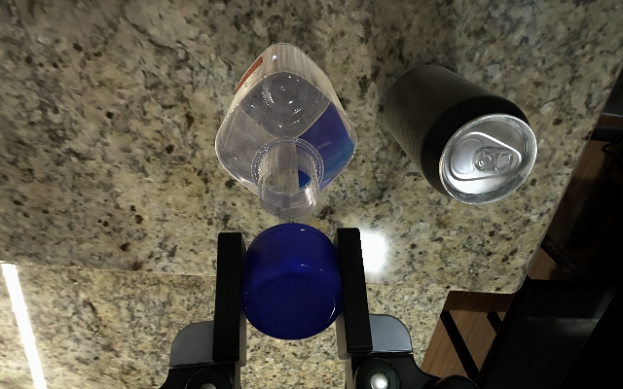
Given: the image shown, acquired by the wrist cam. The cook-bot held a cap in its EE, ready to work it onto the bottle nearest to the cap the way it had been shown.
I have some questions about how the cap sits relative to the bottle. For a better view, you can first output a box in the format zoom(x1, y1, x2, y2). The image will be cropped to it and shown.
zoom(210, 150, 420, 360)
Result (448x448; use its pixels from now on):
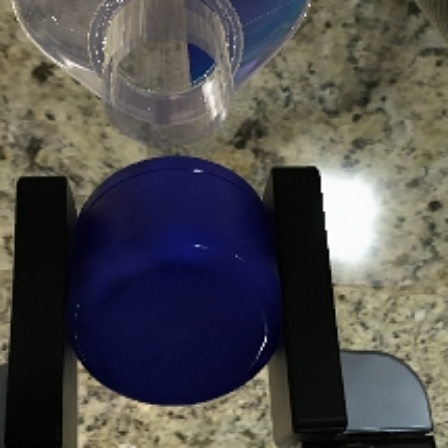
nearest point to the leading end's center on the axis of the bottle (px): (171, 190)
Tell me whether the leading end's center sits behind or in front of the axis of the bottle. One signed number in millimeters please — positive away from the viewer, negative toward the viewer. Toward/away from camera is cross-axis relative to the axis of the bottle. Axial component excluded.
9.4
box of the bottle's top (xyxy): [99, 29, 234, 148]
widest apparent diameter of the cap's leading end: 196 px
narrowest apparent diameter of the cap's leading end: 161 px
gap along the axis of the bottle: 33.0 mm
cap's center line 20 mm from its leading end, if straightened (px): (177, 328)
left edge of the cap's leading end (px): (75, 244)
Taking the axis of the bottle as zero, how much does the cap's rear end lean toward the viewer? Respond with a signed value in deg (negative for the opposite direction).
2
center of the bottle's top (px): (167, 91)
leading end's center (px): (173, 239)
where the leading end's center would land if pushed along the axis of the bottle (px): (169, 134)
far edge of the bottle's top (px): (169, 148)
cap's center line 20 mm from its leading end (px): (177, 323)
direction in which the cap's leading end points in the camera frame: [-0.07, -0.43, 0.90]
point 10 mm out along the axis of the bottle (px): (168, 117)
